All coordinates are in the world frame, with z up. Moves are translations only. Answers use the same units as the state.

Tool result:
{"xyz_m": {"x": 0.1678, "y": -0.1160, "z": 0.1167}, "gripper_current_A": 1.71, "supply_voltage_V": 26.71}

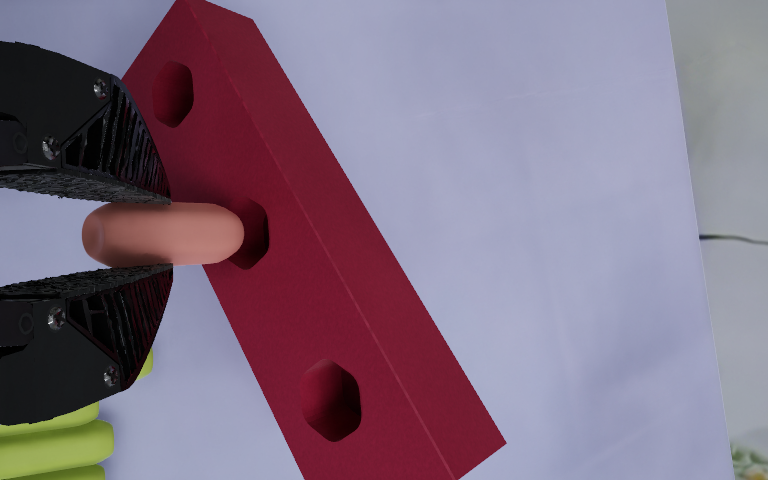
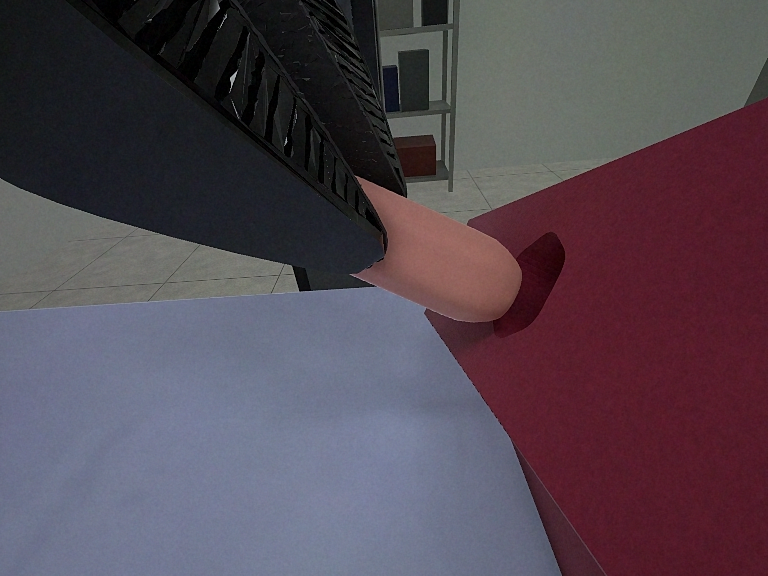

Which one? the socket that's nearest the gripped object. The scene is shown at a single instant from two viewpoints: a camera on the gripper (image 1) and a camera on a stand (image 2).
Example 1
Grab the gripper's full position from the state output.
{"x": 0.1678, "y": -0.1160, "z": 0.1167}
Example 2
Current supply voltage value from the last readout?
26.71 V
